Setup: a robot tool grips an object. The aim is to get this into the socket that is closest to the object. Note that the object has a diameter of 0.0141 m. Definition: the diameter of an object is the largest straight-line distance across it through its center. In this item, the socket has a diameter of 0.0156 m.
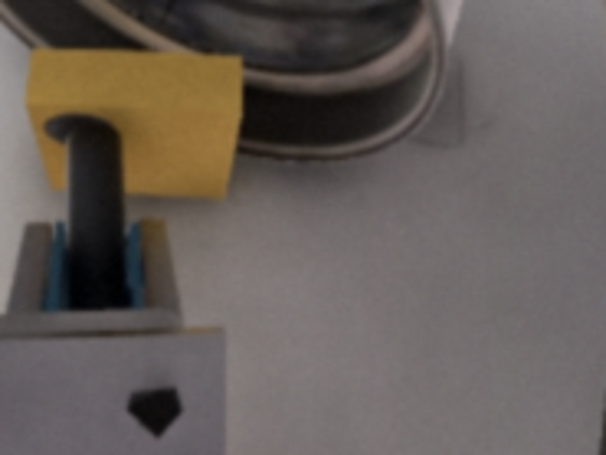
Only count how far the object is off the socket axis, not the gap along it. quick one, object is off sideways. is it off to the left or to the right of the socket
to the right

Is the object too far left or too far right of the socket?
right

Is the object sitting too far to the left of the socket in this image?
No

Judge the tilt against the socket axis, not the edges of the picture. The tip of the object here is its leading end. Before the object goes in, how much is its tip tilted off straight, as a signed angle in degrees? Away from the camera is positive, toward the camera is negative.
+8°

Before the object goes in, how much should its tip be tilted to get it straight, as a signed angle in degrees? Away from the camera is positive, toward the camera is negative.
-8°

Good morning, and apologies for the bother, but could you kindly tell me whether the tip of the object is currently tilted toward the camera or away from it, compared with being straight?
Away

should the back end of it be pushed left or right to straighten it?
left
